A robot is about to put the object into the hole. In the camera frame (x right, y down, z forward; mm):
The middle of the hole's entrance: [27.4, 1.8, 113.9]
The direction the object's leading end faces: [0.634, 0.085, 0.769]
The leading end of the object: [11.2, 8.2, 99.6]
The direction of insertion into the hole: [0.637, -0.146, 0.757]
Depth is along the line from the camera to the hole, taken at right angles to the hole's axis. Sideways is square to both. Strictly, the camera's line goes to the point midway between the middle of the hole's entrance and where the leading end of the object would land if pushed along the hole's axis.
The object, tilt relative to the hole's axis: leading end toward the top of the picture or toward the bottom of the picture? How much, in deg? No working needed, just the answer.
Down, 12 degrees
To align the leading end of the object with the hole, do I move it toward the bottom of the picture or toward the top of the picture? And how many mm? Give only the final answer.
Up, 2.0 mm
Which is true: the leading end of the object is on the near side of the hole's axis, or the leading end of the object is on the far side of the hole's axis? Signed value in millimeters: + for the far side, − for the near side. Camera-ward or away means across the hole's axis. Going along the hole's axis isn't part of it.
4.1
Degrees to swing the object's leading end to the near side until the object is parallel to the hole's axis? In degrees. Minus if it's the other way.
5
